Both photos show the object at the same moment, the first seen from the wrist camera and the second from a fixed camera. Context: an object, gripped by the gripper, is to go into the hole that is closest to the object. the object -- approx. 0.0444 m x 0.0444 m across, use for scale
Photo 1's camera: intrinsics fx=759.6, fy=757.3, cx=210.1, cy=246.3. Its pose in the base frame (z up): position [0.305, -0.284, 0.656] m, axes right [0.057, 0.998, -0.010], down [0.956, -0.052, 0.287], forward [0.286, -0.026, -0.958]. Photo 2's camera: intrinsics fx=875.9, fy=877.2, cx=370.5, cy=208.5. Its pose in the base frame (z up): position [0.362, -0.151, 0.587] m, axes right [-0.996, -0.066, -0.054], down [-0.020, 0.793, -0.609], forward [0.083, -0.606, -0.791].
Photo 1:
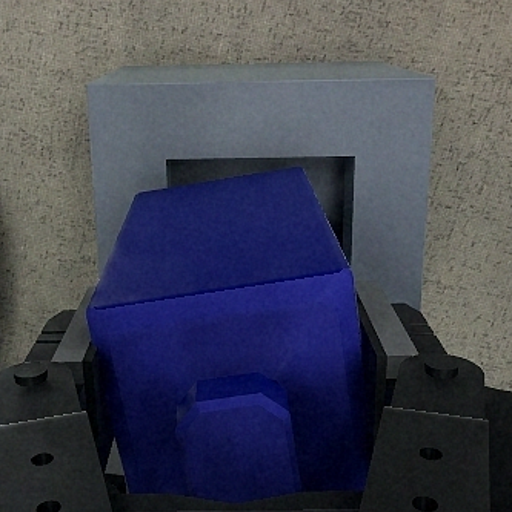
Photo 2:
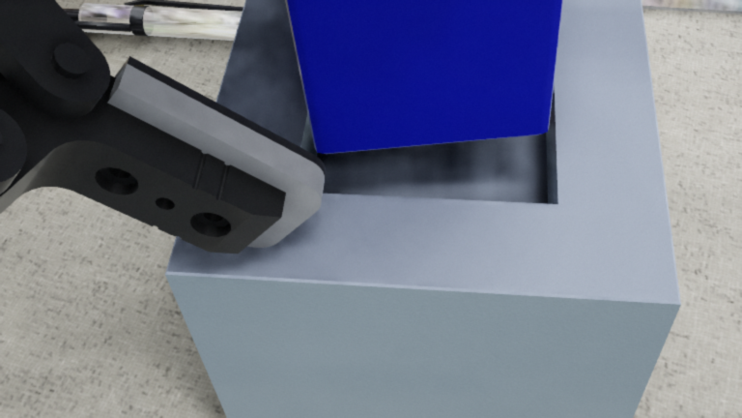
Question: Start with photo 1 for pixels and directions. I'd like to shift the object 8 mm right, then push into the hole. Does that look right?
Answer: No. Turn the object 8.5° clockwise, as seen from its rear end. Then make that move, and slide it straight in.

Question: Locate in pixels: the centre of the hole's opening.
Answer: (260, 247)

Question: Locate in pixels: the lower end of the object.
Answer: (231, 258)

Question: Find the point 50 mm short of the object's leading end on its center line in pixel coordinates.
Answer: (235, 338)

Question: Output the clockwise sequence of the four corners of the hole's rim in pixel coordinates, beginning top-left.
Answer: (165, 158), (355, 154), (349, 331), (171, 333)

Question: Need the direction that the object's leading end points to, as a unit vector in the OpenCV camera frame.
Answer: [0.01, -0.32, 0.95]

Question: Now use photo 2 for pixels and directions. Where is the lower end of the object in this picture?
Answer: (422, 66)

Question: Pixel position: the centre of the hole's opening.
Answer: (430, 102)

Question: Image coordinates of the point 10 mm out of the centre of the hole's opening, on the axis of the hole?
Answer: (430, 66)

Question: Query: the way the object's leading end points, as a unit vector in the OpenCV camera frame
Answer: [0.08, 0.61, 0.79]

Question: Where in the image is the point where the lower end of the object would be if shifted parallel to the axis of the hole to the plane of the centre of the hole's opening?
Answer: (422, 75)

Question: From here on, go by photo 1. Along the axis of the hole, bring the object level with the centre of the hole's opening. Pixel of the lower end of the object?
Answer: (231, 255)

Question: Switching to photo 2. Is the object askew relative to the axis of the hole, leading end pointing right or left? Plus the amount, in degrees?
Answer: Right, 1.7°

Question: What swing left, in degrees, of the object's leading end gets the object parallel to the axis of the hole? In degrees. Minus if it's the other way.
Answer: 1.7

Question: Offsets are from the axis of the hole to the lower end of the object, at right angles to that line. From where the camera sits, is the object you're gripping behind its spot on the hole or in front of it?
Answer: Behind

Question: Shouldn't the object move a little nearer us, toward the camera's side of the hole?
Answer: Yes

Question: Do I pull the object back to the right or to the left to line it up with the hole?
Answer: right
